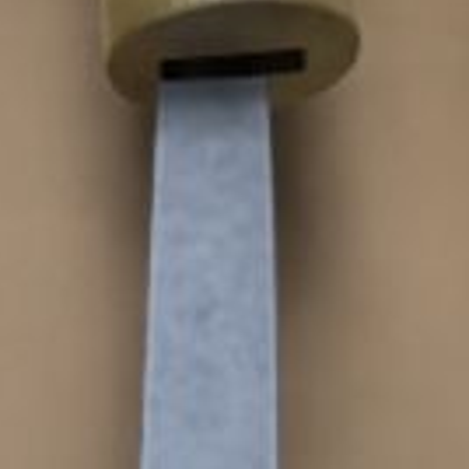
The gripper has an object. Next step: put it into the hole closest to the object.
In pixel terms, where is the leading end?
(213, 81)

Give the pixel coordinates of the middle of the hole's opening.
(234, 66)

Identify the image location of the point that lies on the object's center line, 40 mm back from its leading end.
(211, 370)

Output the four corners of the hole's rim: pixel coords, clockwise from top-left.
(159, 60), (310, 47), (305, 71), (161, 83)

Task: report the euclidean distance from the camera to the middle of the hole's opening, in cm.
13.1 cm

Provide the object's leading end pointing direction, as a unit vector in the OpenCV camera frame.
[0.03, -0.88, 0.48]

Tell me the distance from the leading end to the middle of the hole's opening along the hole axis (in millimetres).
2.2 mm

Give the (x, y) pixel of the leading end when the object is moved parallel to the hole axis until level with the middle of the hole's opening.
(211, 67)

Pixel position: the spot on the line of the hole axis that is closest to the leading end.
(236, 80)

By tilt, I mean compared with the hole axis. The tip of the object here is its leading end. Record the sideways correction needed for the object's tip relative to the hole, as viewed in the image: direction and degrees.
Left, 5°
